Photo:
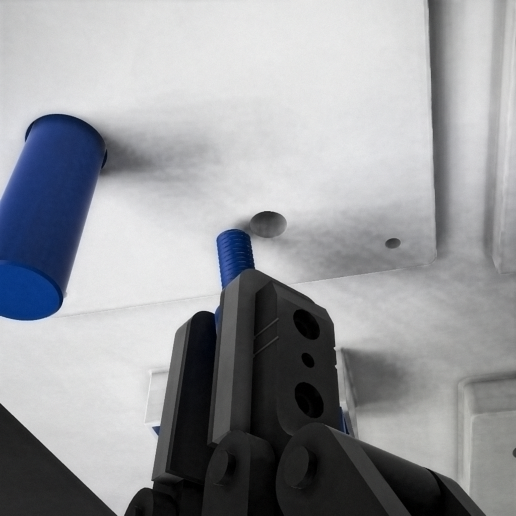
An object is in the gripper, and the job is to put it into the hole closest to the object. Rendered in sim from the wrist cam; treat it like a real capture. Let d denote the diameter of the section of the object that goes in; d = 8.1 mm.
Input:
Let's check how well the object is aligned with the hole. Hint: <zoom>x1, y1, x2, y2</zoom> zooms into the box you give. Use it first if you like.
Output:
<zoom>120, 170, 300, 350</zoom>
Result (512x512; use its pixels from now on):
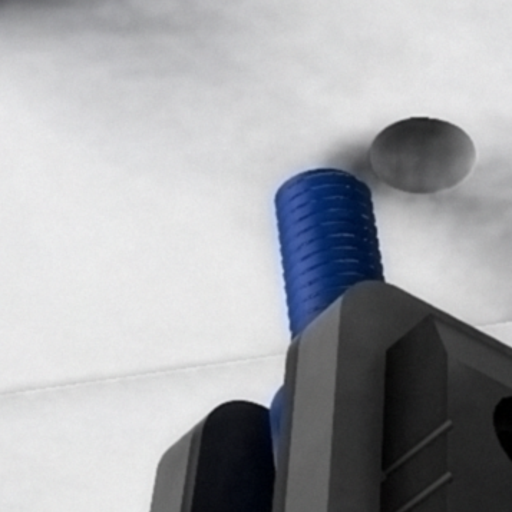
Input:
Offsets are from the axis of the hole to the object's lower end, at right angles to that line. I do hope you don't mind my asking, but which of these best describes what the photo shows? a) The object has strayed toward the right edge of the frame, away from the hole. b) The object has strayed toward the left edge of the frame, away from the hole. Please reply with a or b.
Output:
b
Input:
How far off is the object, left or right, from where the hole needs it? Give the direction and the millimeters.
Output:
8.4 mm left
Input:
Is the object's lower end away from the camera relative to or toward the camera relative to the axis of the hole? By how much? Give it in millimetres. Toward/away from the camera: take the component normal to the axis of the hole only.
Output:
away, 0.3 mm
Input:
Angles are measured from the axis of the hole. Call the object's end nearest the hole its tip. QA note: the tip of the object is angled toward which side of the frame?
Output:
Left
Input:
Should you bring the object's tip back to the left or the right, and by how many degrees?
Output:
The right, 8°
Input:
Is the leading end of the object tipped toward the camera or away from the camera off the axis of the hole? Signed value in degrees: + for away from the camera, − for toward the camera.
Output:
-7
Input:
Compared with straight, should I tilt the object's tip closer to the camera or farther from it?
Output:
Farther from the camera.
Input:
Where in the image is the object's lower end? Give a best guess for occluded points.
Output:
(322, 196)
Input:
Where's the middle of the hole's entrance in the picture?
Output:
(422, 157)
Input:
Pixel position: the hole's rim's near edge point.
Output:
(424, 118)
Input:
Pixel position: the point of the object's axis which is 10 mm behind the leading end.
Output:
(336, 293)
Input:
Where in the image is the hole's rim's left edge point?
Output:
(370, 155)
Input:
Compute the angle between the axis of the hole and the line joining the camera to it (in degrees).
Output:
44°
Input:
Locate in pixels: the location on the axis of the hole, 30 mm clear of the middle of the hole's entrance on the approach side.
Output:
(423, 438)
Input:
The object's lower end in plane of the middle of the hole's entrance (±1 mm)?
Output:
no
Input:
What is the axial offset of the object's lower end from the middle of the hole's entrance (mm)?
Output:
4.7 mm
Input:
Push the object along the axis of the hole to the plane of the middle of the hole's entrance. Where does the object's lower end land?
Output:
(324, 157)
